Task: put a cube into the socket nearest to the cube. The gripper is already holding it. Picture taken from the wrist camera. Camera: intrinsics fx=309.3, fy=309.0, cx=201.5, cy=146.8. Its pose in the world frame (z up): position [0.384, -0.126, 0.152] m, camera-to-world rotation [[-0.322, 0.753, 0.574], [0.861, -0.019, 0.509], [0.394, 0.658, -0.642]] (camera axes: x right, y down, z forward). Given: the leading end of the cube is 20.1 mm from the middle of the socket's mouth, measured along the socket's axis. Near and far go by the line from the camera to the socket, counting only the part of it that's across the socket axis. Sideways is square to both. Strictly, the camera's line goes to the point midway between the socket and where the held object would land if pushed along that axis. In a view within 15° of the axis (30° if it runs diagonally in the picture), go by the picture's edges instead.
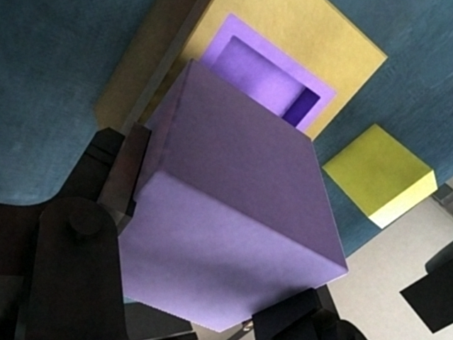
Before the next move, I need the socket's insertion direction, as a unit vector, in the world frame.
[0.13, 0.26, -0.96]
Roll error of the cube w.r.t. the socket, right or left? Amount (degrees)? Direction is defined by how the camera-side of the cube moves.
Left, 0.7°
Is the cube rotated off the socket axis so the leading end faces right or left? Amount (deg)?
Right, 17.8°
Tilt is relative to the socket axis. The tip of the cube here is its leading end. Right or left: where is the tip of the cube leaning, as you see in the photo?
right
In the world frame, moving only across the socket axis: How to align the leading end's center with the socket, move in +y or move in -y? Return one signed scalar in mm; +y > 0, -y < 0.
17
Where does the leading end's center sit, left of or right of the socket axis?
Left
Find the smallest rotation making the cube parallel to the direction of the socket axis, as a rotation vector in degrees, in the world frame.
[-14, -10, -5]
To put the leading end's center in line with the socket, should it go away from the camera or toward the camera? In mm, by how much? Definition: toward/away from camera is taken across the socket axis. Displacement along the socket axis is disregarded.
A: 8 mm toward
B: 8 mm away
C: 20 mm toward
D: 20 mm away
B
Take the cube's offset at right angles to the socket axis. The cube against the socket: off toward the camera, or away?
toward the camera
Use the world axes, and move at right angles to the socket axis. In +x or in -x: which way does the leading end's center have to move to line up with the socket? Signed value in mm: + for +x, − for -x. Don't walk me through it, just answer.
-6
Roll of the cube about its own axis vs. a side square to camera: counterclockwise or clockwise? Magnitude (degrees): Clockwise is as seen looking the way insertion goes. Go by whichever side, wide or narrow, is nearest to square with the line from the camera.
Clockwise, 30.0°
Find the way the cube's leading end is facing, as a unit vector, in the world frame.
[-0.06, 0.49, -0.87]
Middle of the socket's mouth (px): [243, 117]
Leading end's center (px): [211, 147]
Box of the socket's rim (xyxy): [163, 34, 321, 179]
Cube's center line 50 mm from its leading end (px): [197, 274]
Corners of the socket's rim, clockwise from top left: [233, 34], [321, 97], [251, 179], [163, 139]
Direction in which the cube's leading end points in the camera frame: [0.10, -0.63, 0.77]
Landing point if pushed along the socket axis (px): [201, 121]
